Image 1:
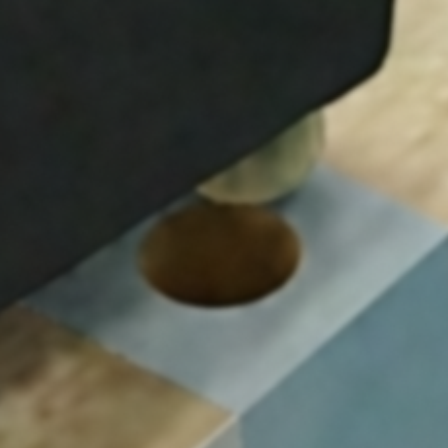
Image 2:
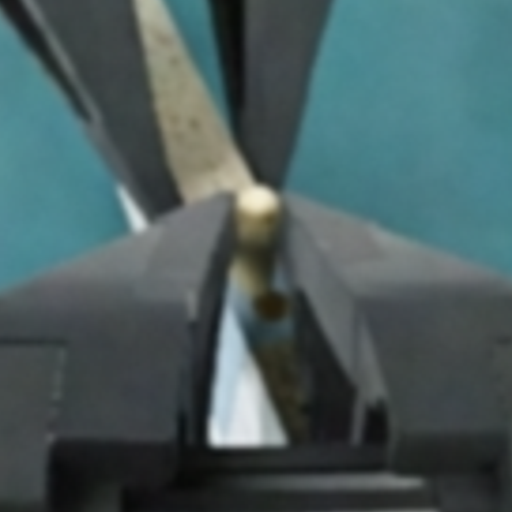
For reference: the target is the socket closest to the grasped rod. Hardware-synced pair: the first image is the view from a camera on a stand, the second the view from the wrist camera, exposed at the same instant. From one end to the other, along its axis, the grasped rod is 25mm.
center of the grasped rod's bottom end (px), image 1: (250, 164)
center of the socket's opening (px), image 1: (220, 255)
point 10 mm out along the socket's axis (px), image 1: (206, 94)
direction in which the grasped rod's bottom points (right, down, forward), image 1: [0.02, 0.72, 0.69]
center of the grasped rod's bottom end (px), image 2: (254, 283)
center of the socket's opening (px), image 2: (271, 305)
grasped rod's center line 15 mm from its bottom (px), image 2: (256, 236)
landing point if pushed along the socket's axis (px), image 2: (253, 288)
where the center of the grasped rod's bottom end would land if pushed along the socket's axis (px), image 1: (252, 188)

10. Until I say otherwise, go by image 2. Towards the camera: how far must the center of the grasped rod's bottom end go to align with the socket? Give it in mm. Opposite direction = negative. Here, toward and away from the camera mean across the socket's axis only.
3.3

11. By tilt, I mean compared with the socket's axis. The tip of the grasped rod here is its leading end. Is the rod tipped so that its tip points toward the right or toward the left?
Its tip points toward the right.

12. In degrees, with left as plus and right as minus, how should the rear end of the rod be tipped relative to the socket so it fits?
-4°

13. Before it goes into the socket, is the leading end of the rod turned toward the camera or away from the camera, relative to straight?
away

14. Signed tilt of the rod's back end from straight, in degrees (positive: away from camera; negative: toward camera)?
-2°

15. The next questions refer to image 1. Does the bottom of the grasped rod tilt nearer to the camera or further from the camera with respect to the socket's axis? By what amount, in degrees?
3 degrees nearer

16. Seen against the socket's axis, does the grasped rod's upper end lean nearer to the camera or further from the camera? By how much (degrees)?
3 degrees further

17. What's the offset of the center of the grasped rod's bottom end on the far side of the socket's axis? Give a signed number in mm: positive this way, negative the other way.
4.9

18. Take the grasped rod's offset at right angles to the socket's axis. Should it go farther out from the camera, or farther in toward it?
Farther in toward the camera, 4.9 mm.

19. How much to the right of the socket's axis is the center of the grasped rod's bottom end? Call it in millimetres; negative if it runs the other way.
1.9
